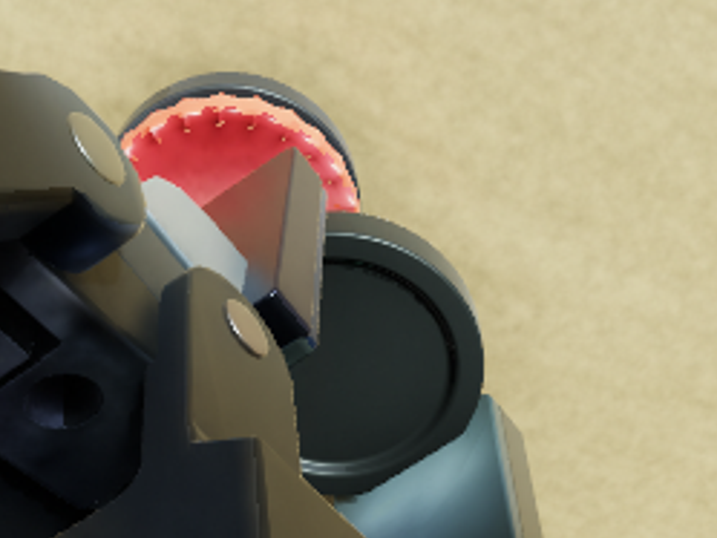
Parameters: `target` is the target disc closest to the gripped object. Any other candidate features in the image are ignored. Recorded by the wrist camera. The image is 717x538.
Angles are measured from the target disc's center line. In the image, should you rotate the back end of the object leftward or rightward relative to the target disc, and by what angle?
Rightward, 4°
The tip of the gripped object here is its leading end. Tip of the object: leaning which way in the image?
Right
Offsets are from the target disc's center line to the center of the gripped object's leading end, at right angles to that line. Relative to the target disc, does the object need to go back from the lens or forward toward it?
Forward toward the lens, 8.1 mm.
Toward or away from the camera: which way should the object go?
Toward the camera
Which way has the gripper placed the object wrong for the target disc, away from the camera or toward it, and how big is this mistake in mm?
Away from the camera, 8.1 mm.
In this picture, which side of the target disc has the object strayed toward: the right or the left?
It has strayed toward the right.
